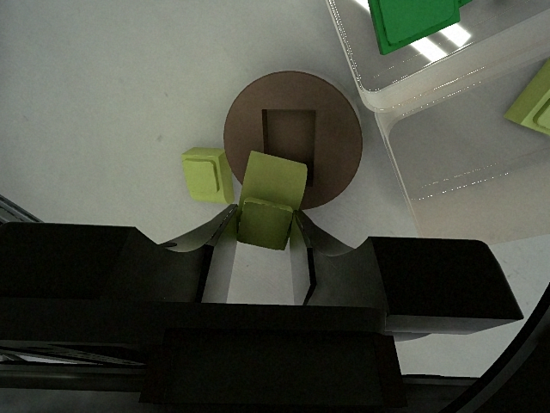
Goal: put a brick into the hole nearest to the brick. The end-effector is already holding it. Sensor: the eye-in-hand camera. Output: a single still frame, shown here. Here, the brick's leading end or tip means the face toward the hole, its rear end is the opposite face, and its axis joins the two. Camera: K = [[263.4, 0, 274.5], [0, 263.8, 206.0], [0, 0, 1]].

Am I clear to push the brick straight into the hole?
No. Tilt the brick's rear end 14° to the left and 3° toward the bottom of the picture, pivoting on its leading end. Twist it 16° anticlockwise, as seen from its rear end. Shift the brick 0.6 cm to the right and 2.0 cm toward the top of the picture. Then slide it straight in.

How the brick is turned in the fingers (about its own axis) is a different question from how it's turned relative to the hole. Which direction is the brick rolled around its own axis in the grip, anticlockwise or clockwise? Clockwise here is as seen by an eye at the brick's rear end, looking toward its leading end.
Clockwise

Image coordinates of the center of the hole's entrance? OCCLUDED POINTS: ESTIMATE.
(288, 149)

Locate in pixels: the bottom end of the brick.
(268, 195)

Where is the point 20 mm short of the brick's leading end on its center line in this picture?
(267, 210)

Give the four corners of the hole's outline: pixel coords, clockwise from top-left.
(261, 109), (316, 109), (312, 186), (265, 182)

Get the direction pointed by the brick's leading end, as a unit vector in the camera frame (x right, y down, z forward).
[0.01, -0.46, 0.89]

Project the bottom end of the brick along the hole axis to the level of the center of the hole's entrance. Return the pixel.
(278, 178)
